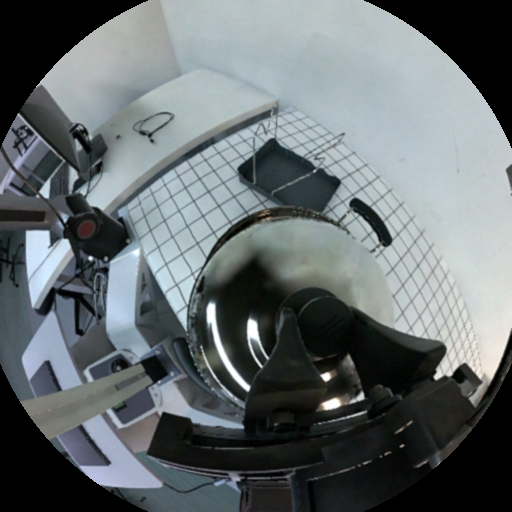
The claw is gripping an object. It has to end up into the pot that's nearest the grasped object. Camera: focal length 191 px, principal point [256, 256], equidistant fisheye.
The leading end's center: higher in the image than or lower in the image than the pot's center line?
Lower
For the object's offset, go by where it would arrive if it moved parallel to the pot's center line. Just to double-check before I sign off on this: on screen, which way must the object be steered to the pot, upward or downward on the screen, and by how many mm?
Upward, 31 mm
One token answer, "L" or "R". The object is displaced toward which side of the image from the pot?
L
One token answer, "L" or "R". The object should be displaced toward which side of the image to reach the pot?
R
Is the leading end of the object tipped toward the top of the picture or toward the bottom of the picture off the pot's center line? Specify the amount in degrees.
2° down
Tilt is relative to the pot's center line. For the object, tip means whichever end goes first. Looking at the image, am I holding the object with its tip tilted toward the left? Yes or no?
Yes
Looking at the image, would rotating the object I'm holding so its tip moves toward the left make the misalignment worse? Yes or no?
Yes
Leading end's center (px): [299, 322]
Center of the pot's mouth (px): [293, 292]
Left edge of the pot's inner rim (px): [200, 292]
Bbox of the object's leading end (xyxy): [186, 218, 388, 420]
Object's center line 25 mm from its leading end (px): [305, 323]
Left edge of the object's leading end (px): [186, 320]
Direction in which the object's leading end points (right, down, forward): [-0.01, 0.28, 0.96]
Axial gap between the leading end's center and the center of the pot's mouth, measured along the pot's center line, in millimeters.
Can't tell exactly when looking along the axis: roughly 29 to 52 mm. A look from the side would help.
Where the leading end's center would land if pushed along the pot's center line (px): [292, 319]
